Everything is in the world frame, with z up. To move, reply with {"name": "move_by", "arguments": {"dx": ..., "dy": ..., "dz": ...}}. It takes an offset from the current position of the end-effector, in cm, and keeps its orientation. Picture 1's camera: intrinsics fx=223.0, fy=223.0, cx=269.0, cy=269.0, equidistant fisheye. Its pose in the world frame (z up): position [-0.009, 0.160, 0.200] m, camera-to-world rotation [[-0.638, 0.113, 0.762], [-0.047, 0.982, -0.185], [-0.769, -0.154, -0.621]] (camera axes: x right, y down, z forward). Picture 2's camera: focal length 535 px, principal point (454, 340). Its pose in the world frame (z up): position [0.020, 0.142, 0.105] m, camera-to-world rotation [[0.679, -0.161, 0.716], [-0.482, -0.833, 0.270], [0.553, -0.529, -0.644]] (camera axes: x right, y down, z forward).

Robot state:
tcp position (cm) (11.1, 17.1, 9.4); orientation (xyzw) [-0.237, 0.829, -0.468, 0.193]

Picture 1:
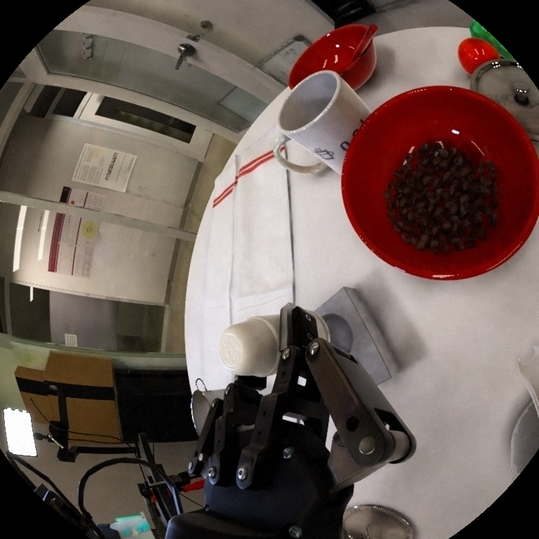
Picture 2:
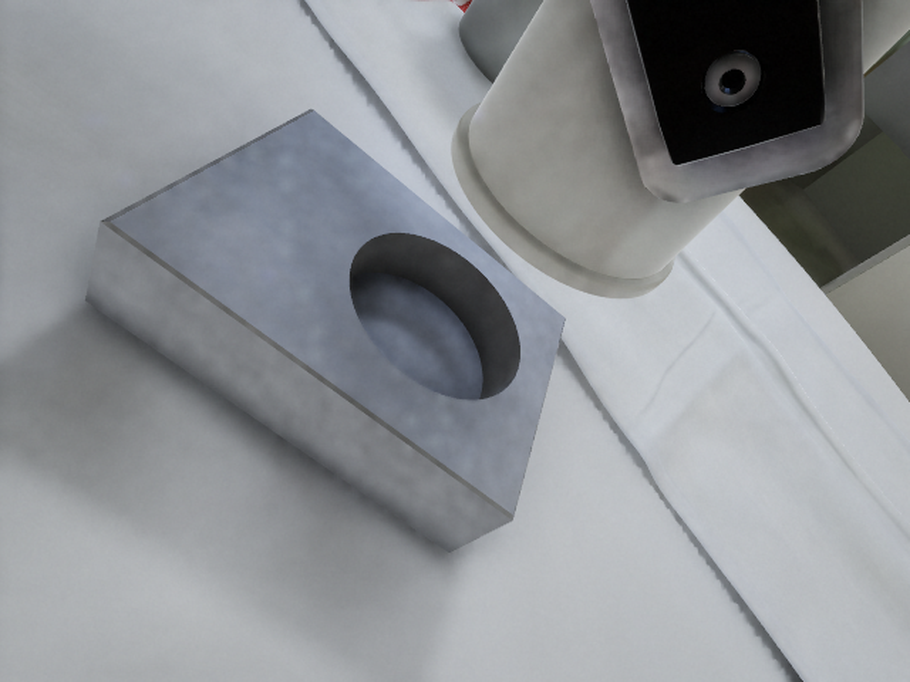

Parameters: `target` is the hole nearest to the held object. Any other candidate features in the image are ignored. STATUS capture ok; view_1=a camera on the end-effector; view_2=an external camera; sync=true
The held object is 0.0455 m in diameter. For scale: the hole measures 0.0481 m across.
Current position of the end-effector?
(11.1, 17.1, 9.4)
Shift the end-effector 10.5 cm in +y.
{"name": "move_by", "arguments": {"dx": 0.0, "dy": 10.5, "dz": 0.0}}
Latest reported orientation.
[-0.237, 0.829, -0.468, 0.193]
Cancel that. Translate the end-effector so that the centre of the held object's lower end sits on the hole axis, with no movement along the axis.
{"name": "move_by", "arguments": {"dx": 0.5, "dy": 0.4, "dz": 0.0}}
